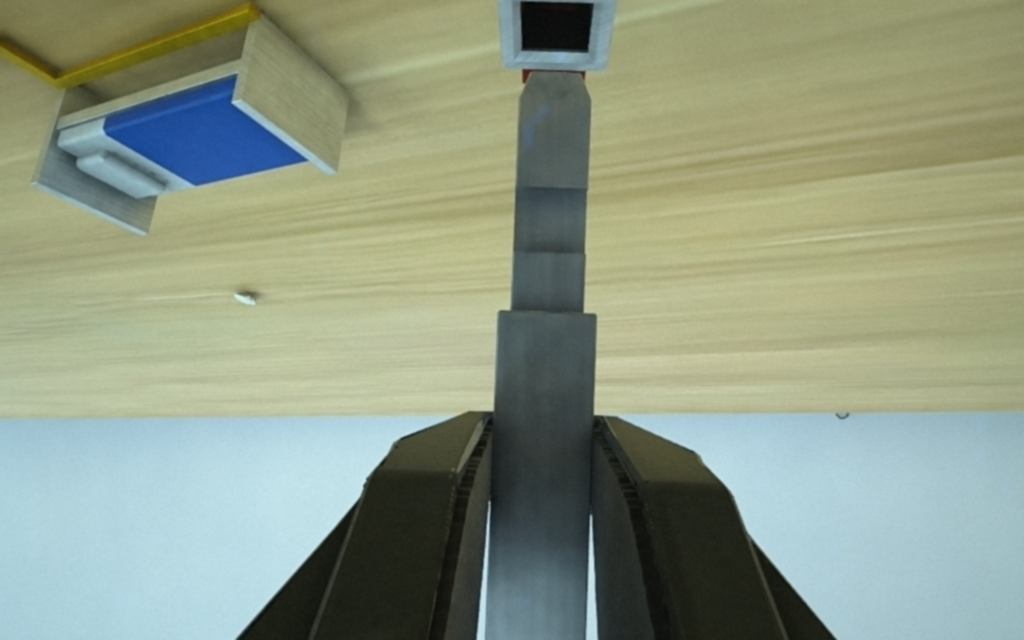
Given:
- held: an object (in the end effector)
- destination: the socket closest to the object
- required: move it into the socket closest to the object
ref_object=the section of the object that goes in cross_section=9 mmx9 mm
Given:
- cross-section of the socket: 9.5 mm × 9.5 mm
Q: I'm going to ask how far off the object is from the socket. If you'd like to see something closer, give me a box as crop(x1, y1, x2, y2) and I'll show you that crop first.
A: crop(350, 0, 740, 390)
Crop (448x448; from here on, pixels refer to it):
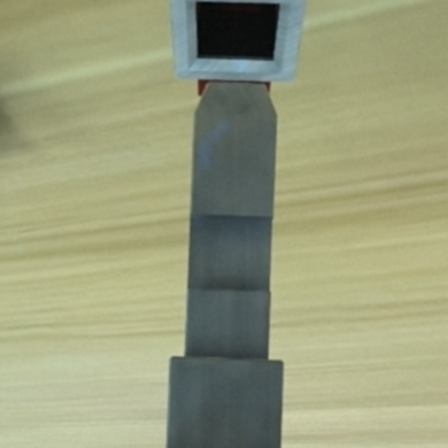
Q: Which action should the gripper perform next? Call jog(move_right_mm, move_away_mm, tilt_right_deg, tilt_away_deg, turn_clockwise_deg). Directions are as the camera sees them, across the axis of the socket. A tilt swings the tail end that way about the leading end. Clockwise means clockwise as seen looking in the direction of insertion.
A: jog(-0.2, 0.0, -1, -16, -1)
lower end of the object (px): (235, 92)
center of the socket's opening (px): (236, 38)
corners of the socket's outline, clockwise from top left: (191, 4), (284, 7), (276, 69), (192, 67)
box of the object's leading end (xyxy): [203, 78, 270, 105]
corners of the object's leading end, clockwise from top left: (203, 78), (270, 80), (265, 105), (203, 103)
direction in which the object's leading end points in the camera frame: [0.04, -1.00, 0.03]
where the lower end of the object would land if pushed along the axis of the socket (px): (237, 39)
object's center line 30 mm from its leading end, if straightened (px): (222, 342)
